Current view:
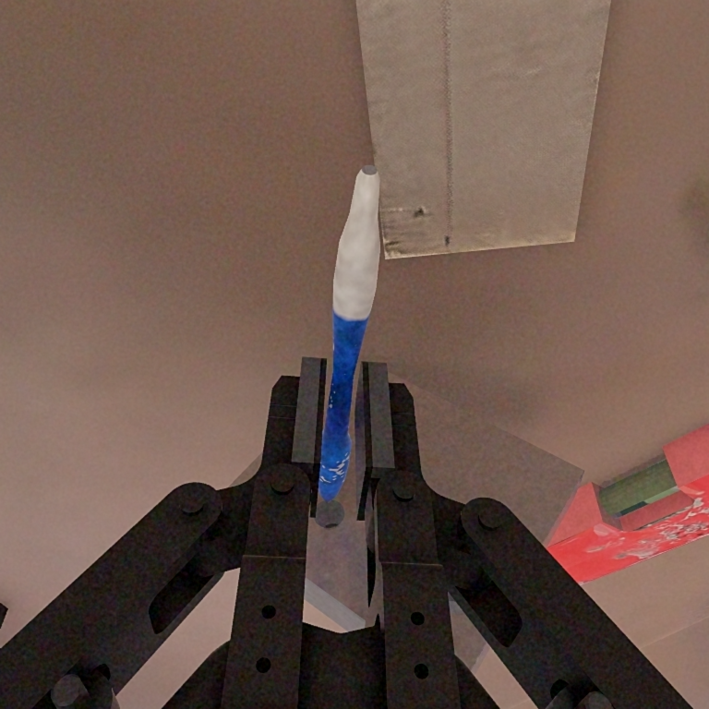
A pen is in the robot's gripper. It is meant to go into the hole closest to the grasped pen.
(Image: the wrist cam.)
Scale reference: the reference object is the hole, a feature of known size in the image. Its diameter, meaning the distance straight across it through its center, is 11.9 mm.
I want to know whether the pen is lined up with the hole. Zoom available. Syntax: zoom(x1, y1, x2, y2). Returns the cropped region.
zoom(260, 440, 380, 560)
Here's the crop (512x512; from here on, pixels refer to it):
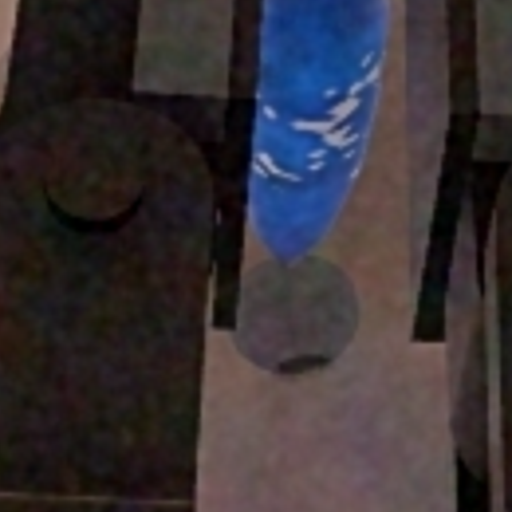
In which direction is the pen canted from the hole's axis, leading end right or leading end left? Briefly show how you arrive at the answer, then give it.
Leading end at [284, 259]
30 mm back along its center line: [305, 105]
If it were straight, that would be at [254, 62]
The difference has a component of 43.8 px right
At about 12.77 px/mm, that's 43.8 / 12.77 = 3.4 mm
Its rear end leans asin(3.4 / 30) = 7° that way, so its leading end points left
=> left
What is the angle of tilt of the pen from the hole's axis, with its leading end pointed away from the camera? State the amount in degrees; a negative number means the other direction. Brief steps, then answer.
If it were straight, the pen would be seen about 31° from end-on
It's seen about 23° from end-on
Its rear end leans 31 - 23 = 8° closer to the camera, so its leading end points farther from the camera
=> 8
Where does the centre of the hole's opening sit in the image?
[293, 312]
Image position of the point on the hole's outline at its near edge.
[302, 373]
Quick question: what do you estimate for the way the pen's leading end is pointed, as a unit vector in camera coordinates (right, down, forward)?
[-0.09, 0.59, 0.81]
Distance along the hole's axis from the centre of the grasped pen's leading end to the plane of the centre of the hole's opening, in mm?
7.7 mm
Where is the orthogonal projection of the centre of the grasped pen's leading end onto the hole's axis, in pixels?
[286, 267]
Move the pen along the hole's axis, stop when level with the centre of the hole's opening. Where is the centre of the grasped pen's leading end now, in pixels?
[291, 304]
